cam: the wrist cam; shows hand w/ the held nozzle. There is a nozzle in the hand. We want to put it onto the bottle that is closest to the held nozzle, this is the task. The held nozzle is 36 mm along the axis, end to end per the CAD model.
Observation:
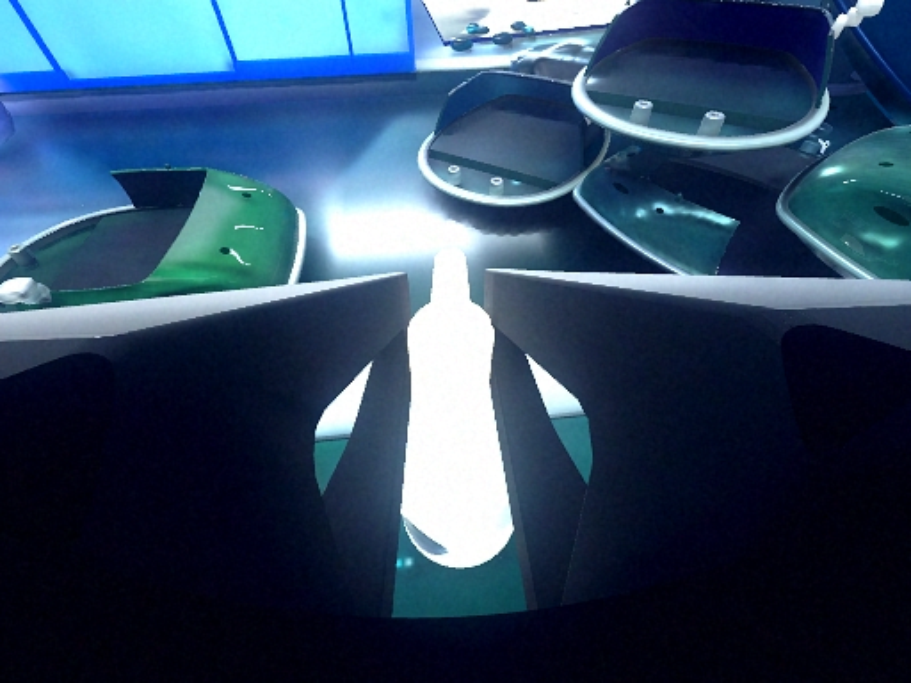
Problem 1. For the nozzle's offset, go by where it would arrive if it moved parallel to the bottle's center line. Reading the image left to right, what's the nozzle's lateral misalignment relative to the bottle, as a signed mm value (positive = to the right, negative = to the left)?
-3 mm
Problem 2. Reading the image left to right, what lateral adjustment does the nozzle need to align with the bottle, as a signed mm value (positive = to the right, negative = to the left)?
+3 mm
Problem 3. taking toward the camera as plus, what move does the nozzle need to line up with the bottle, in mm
-4 mm
